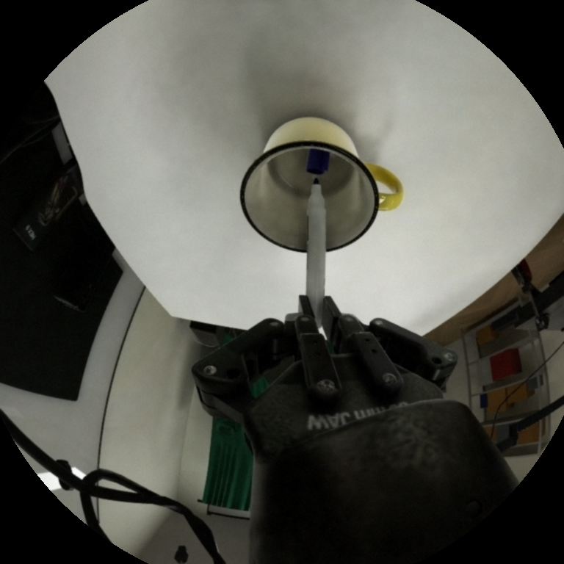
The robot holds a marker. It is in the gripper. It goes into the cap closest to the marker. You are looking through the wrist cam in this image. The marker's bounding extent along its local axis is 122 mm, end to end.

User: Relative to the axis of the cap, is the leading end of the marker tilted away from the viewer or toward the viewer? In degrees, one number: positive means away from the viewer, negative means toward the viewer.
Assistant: 7
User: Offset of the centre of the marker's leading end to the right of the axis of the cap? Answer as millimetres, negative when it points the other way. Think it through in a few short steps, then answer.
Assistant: Leading end at (316, 177), cap at (314, 171)
Gap along the axis ≈ 4.6 mm
Pushed straight in, it lands at (316, 172)
Its miss has a component of 2.1 px to the right
Scale that way ≈ 1.22 px/mm
Offset = 2.1 / 1.22 = 1.7 mm
Final answer: 1.7
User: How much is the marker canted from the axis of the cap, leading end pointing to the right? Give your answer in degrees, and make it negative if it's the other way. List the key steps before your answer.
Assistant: Leading end at (316, 177)
50 mm back along its center line: (316, 236)
If it were straight, that would be at (307, 236)
The difference has a component of 8.9 px to the right
At about 1.26 px/mm, that's 8.9 / 1.26 = 7.1 mm
Its tail end leans asin(7.1 / 50) = 8° that way, so its leading end points to the left
Final answer: -8
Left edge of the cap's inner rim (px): (306, 170)
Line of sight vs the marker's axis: 65°
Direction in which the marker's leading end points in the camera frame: [0.02, -1.00, -0.06]
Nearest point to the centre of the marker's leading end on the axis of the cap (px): (314, 176)
